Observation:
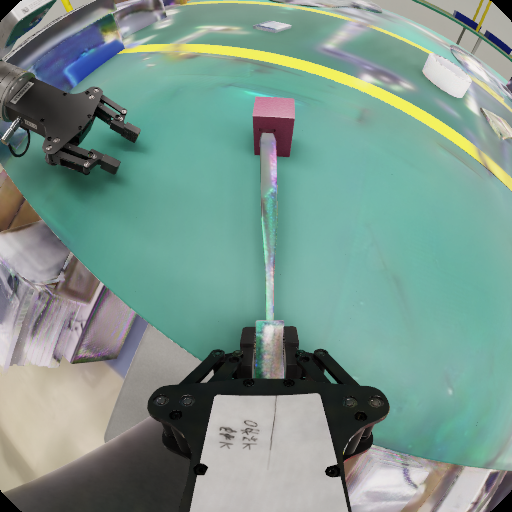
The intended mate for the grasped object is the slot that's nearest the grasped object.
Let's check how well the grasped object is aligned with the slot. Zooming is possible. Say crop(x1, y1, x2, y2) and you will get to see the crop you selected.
crop(240, 110, 340, 210)
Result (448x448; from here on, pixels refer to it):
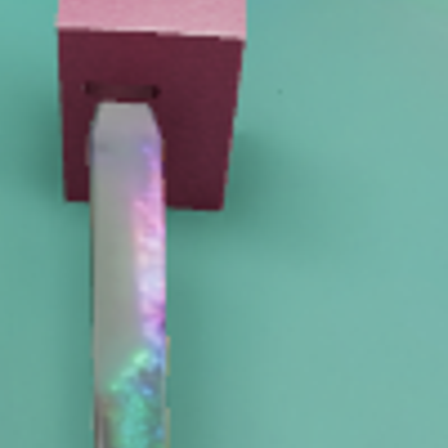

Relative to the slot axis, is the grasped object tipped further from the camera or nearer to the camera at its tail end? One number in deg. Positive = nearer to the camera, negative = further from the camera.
-4

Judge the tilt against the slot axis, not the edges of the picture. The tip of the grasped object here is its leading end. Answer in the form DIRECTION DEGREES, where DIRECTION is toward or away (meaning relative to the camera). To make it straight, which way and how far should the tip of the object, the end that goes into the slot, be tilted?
away 4

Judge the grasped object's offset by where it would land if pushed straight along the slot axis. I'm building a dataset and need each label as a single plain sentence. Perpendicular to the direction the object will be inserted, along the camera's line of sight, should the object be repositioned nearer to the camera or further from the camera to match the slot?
It should be repositioned further from the camera.

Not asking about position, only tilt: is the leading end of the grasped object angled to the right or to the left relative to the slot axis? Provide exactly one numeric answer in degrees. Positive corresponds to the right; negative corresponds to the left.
-5

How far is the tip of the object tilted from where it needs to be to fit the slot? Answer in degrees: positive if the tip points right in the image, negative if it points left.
-5°

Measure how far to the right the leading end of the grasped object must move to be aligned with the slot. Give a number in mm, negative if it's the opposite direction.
-0.9

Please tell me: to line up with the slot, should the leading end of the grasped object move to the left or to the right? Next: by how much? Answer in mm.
left, 0.9 mm
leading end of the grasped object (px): [124, 106]
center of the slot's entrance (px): [120, 90]
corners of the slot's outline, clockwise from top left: [82, 81], [159, 85], [158, 99], [82, 95]
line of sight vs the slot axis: 42 degrees
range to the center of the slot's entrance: 20.9 cm
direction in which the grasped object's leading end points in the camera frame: [0.01, -0.97, 0.24]
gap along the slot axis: 6.7 mm
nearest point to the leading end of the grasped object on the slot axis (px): [118, 113]
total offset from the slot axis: 2.3 mm
